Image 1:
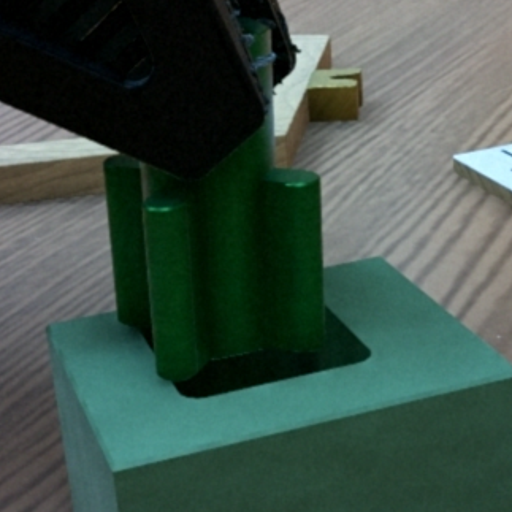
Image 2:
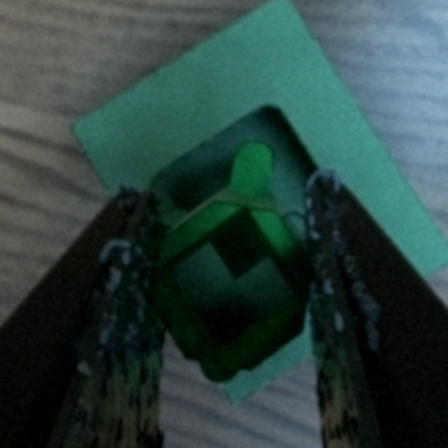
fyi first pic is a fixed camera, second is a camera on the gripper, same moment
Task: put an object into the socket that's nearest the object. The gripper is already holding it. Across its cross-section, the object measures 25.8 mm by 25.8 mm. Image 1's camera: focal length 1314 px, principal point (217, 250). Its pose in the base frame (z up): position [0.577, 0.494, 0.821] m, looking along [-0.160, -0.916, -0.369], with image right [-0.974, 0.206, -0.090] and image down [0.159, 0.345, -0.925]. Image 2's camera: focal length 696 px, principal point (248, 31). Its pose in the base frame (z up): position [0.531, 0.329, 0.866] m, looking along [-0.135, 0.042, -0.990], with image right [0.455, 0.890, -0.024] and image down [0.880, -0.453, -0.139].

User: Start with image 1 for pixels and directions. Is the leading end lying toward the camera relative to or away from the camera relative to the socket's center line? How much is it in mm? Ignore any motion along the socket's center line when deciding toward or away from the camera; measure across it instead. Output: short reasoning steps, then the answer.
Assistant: Leading end at (218, 330), socket at (250, 339)
Gap along the axis ≈ 0.6 mm
Pushed straight in, it lands at (218, 334)
Its miss has a component of 8.3 px away from the camera
Scale that way ≈ 2.87 px/mm
Offset = 8.3 / 2.87 = 2.9 mm
Final answer: 2.9 mm away
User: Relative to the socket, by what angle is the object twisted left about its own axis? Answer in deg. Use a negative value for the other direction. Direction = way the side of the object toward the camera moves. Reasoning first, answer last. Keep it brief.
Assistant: Across its leading end, its midline runs from (136, 348) to (296, 314)
Matched to the socket, that would run from (135, 346) to (298, 315)
So it's rolled about 3° right
Final answer: -3
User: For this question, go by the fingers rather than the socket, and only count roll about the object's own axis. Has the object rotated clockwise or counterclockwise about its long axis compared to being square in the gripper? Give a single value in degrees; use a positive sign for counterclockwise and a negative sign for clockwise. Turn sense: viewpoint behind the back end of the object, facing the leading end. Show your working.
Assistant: Across its leading end, its midline runs from (136, 348) to (296, 314)
Square in the fingers, that would run from (136, 327) to (303, 334)
So it's rolled about 32° counterclockwise
Final answer: 32
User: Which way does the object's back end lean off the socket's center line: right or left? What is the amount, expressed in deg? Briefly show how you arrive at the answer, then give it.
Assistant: Leading end at (218, 330)
20 mm back along its center line: (210, 207)
If it were straight, that would be at (206, 206)
The difference has a component of 4.6 px right
At about 6.89 px/mm, that's 4.6 / 6.89 = 0.7 mm
Its back end leans asin(0.7 / 20) = 2° that way, so its leading end points left
Final answer: 2 degrees right
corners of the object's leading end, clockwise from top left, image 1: (112, 314), (265, 283), (332, 348), (163, 385)
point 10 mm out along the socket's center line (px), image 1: (245, 278)
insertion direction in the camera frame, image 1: [0.09, 0.92, 0.37]
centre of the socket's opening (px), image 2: (250, 206)
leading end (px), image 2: (242, 237)
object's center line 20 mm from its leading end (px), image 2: (238, 252)
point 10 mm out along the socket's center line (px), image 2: (248, 213)
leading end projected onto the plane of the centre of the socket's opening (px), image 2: (242, 236)
